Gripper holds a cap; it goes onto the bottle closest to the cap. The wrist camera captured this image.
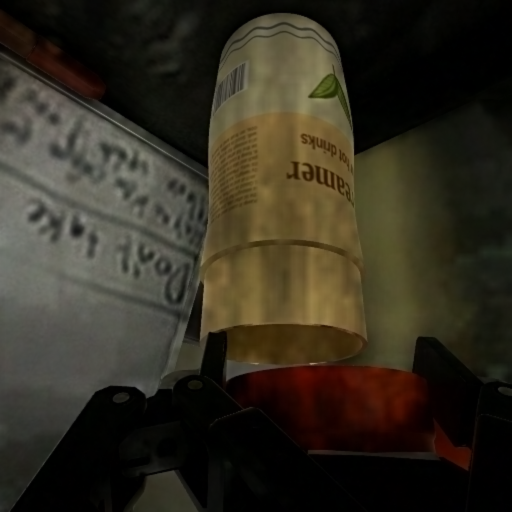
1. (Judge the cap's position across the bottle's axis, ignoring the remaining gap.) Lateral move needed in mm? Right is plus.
-15.4 mm
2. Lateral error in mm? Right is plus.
15.4 mm
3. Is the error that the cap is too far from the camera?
No
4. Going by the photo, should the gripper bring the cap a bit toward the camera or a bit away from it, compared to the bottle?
A bit away from the camera, 6.4 mm.
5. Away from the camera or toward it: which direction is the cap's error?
Toward the camera.
